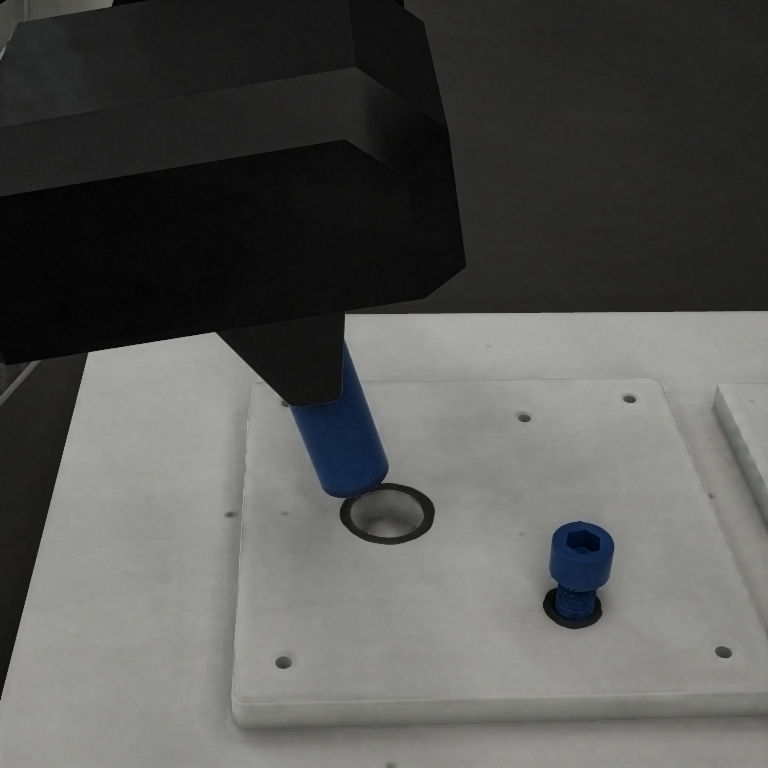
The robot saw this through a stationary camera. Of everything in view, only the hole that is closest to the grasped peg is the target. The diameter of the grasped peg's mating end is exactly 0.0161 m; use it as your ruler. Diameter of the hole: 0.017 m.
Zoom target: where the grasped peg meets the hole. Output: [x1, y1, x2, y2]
[200, 350, 440, 590]
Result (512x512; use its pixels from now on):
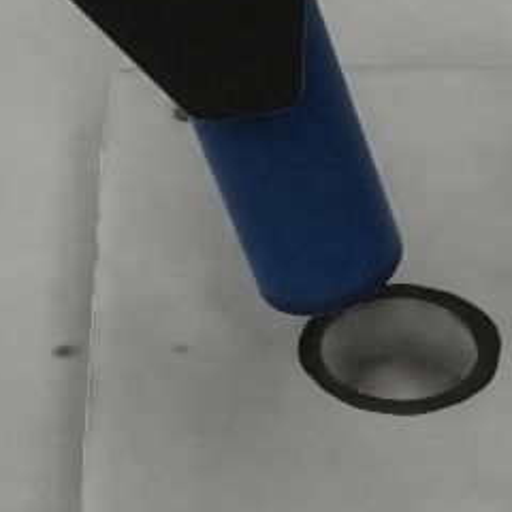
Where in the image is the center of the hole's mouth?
(399, 347)
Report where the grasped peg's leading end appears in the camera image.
(330, 266)
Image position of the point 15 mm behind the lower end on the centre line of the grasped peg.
(290, 158)
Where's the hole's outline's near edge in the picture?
(399, 400)
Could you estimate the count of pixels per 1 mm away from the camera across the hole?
6.0
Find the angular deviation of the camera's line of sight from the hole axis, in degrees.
50
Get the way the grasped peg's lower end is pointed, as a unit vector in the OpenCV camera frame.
[0.26, 0.78, 0.58]
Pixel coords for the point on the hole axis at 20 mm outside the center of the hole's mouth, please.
(404, 201)
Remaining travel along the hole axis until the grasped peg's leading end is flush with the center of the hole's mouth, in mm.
13.0 mm
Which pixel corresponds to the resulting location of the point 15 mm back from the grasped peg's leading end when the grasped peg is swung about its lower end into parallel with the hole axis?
(332, 151)
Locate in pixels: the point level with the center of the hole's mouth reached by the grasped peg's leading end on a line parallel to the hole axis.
(329, 361)
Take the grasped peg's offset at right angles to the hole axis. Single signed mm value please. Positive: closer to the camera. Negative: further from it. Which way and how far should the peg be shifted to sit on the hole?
-2.5
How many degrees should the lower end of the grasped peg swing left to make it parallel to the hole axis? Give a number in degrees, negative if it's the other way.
16
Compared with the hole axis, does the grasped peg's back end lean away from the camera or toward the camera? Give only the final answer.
Toward
